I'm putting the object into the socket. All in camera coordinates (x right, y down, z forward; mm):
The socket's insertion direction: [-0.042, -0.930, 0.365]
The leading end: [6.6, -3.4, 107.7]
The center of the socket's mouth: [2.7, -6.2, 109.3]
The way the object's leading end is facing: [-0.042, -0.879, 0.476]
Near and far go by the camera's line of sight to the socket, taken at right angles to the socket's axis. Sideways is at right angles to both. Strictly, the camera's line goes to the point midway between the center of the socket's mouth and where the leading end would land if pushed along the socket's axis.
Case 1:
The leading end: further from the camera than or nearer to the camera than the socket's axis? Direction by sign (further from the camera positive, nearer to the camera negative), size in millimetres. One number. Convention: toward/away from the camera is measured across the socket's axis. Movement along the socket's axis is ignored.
-0.3
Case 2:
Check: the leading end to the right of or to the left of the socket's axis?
Right
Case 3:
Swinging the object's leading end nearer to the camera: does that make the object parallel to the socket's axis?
Yes
